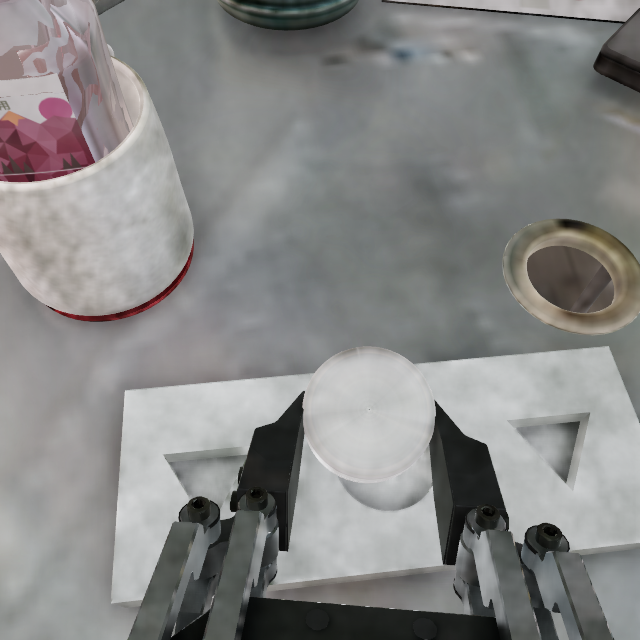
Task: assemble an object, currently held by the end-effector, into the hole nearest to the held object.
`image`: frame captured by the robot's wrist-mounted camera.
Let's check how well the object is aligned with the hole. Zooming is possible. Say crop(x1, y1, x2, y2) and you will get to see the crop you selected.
crop(210, 290, 530, 610)
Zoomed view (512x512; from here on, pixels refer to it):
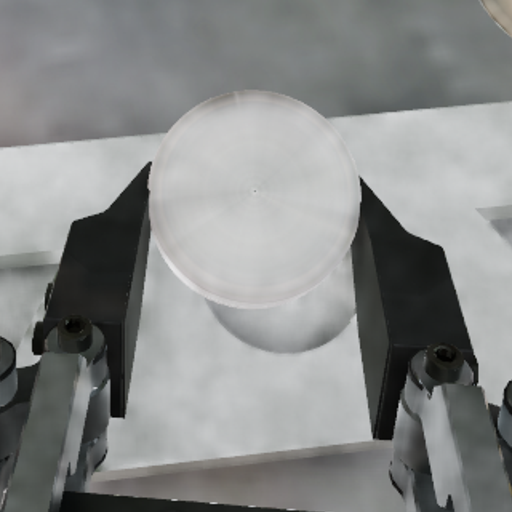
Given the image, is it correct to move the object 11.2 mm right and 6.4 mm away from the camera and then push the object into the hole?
Not yet. Swing the object's tail end 13° away from the camera, pivoting on its leading end. Then make that move, and guide it straight in.
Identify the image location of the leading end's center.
(250, 204)
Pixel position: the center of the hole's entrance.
(281, 268)
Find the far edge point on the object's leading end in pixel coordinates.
(279, 110)
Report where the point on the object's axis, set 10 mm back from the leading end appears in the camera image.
(252, 197)
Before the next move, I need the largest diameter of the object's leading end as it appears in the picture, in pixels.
205
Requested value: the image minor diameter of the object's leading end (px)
200
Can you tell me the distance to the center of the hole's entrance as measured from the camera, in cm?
25.2 cm
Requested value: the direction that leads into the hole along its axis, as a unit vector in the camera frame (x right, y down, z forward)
[-0.01, 0.51, 0.86]
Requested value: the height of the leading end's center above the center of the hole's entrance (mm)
52.5
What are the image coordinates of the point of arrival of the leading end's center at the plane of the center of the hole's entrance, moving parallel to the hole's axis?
(233, 277)
